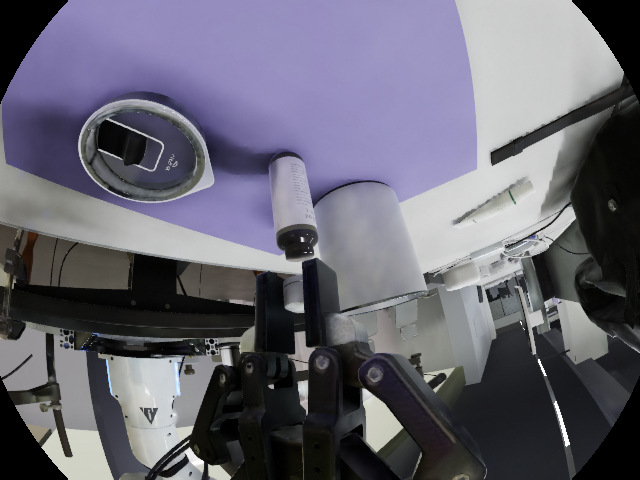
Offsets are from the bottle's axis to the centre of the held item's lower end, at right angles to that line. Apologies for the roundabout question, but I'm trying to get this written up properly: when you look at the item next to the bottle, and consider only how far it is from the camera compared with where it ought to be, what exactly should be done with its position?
Move it farther from the camera
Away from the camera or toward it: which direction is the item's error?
Toward the camera.
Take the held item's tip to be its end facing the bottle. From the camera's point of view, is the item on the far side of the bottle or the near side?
The near side
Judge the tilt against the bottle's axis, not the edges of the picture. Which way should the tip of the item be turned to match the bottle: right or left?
Left
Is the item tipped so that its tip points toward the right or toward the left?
Its tip points toward the right.
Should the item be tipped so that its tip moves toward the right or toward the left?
Its tip should move toward the left.
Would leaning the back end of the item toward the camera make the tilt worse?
Yes
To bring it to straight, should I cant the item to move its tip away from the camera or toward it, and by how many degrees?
Tip toward the camera, 9°
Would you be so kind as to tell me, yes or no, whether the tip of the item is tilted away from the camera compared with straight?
Yes
